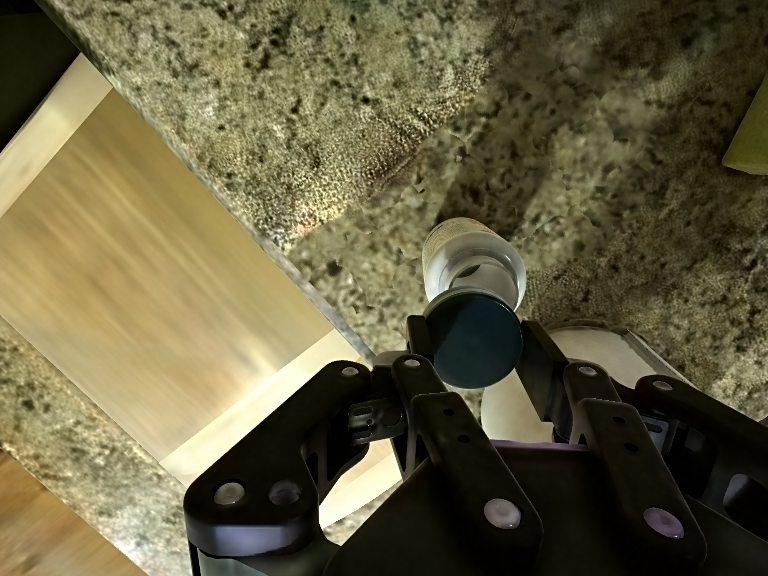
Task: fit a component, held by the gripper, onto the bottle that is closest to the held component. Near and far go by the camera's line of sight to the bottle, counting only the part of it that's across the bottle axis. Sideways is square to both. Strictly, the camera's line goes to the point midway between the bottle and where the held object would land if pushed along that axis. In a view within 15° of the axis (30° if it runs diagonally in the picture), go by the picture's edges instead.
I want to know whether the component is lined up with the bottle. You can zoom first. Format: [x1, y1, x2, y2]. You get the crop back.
[330, 190, 550, 410]
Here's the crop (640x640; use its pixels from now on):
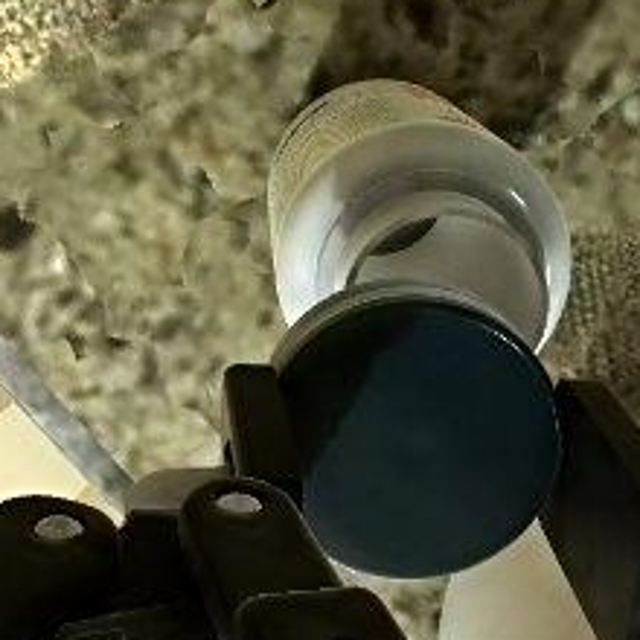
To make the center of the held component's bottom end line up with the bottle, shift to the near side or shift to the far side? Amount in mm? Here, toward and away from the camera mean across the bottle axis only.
5 mm to the near side
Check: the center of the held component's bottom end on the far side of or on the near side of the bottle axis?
Far side
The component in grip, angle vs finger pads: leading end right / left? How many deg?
2° right
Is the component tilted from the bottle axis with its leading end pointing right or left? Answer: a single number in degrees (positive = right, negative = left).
-1
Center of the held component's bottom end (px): [398, 412]
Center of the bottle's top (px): [444, 308]
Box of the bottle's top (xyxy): [340, 207, 549, 405]
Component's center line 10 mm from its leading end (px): [408, 439]
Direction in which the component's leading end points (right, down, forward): [0.05, -0.27, 0.96]
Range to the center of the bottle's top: 19.2 cm
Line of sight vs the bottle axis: 19°
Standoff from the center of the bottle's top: 18 mm
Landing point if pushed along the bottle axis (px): [383, 369]
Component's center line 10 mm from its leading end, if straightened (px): [407, 439]
